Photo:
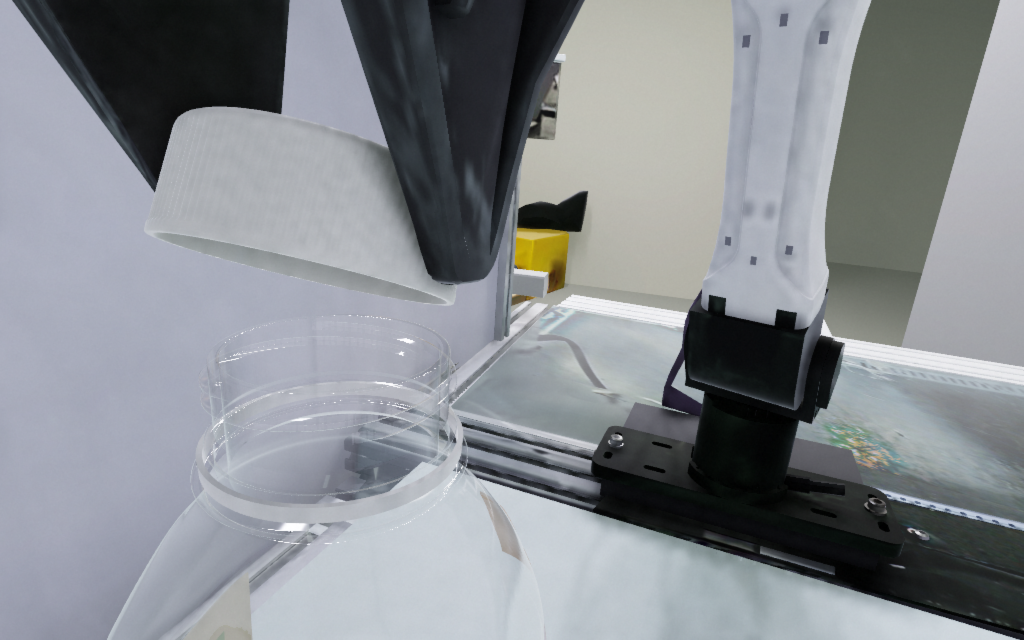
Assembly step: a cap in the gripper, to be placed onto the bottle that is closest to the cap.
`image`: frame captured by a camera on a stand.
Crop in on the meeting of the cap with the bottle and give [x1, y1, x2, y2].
[70, 0, 620, 550]
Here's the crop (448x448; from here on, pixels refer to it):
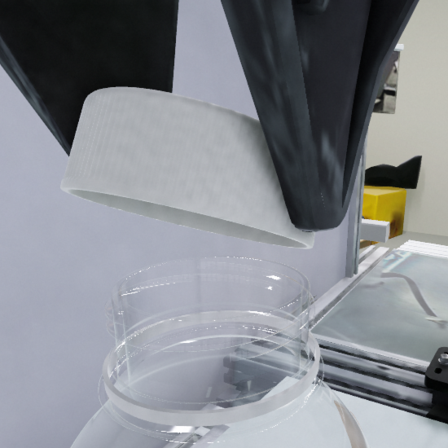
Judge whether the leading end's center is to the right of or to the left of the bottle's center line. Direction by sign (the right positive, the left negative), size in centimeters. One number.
-0.3
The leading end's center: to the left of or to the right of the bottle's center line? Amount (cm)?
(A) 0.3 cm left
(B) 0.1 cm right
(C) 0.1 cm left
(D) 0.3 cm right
A
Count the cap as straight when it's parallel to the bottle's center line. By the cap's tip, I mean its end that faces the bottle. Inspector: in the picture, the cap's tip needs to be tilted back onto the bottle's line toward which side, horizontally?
Right
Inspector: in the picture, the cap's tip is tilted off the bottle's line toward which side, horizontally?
Left
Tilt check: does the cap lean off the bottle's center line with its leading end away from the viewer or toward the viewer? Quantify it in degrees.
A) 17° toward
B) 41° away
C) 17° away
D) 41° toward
A
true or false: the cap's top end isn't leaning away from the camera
false
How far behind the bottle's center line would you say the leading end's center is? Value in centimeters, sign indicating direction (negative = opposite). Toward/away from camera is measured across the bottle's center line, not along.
-0.4
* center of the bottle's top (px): [216, 282]
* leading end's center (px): [197, 223]
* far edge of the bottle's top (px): [214, 255]
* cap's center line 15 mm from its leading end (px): [215, 144]
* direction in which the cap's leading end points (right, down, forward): [-0.21, 0.98, -0.06]
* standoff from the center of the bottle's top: 1.3 cm
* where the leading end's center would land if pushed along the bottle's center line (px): [199, 289]
